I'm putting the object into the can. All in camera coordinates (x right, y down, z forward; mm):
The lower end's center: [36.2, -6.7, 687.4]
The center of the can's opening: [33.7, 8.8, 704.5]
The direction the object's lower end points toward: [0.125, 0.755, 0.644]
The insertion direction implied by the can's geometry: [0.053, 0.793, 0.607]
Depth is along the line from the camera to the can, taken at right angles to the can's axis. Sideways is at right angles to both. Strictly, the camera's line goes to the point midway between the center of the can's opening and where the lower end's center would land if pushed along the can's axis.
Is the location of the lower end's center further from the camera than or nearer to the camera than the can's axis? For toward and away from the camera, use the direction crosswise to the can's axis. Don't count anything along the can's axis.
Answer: Nearer
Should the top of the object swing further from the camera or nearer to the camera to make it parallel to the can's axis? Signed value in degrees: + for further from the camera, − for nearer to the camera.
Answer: 3
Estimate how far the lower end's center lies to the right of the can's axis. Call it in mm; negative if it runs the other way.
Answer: 3.7
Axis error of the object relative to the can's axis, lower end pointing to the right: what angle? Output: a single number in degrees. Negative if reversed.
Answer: 4
